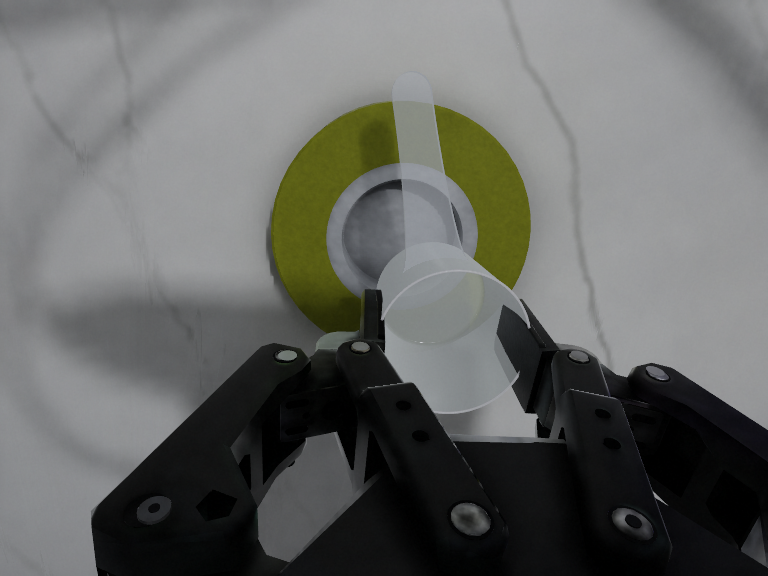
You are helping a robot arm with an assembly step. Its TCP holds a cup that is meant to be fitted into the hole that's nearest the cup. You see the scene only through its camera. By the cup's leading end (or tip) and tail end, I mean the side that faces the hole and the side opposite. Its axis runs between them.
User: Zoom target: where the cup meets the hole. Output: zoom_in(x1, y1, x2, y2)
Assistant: zoom_in(290, 80, 630, 420)
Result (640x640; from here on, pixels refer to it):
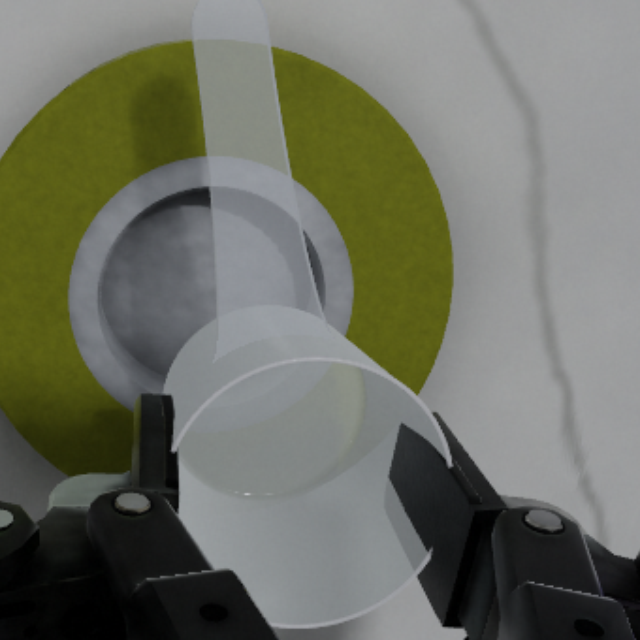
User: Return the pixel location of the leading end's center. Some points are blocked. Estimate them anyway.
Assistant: [263, 404]
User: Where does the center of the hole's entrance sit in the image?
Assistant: [211, 302]
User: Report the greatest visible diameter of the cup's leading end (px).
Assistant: 206 px
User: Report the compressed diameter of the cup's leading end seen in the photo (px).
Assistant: 191 px
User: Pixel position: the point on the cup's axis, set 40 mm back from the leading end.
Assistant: [298, 478]
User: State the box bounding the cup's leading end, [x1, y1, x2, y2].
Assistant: [161, 304, 364, 498]
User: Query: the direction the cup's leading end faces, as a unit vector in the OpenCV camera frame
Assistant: [-0.05, -0.30, 0.95]
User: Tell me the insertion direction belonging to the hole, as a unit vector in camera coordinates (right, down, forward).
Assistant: [-0.05, -0.37, 0.93]
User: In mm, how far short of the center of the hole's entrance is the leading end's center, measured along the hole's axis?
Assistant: 12.0 mm
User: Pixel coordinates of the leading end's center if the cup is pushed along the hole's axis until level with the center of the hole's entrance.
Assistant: [256, 383]
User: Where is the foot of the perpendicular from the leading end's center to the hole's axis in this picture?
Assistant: [217, 318]
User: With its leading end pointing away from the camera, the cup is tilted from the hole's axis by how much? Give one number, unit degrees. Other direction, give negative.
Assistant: +4
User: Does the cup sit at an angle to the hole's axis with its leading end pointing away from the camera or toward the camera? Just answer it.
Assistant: away
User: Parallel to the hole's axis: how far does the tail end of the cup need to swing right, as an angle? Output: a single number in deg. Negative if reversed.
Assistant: -2
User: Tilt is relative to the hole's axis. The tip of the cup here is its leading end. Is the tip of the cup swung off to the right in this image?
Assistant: No.
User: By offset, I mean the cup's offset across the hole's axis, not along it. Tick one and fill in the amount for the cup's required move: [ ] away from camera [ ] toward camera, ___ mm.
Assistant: Toward camera, 21.2 mm
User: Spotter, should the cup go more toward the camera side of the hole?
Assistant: Yes
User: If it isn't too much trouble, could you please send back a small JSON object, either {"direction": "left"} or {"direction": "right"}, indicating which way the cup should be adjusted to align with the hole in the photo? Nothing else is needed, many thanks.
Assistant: {"direction": "left"}
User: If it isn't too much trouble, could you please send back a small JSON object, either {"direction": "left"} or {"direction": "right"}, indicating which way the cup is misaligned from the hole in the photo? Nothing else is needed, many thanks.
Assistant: {"direction": "right"}
